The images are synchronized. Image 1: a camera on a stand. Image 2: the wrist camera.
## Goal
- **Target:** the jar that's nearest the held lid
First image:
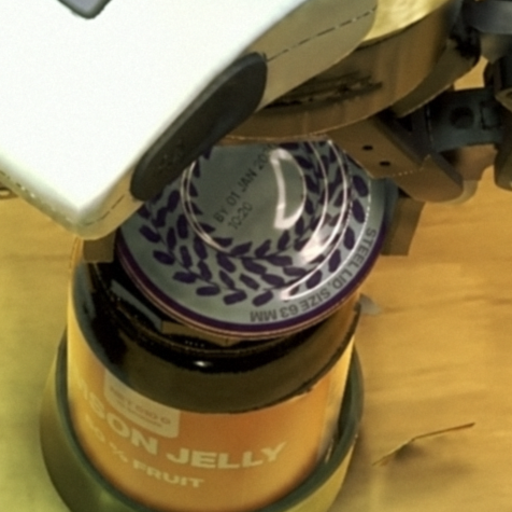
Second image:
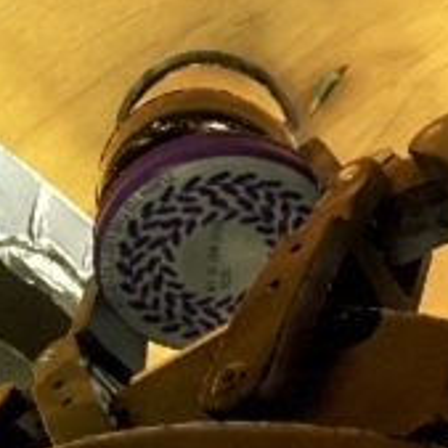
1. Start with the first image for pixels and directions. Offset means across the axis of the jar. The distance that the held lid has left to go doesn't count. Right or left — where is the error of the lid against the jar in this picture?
Right

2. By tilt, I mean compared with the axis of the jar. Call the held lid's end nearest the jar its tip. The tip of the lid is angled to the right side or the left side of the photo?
It is angled to the left side.

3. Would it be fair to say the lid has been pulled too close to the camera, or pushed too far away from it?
pulled

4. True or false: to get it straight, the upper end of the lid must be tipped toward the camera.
False

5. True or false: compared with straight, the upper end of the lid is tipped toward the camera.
True
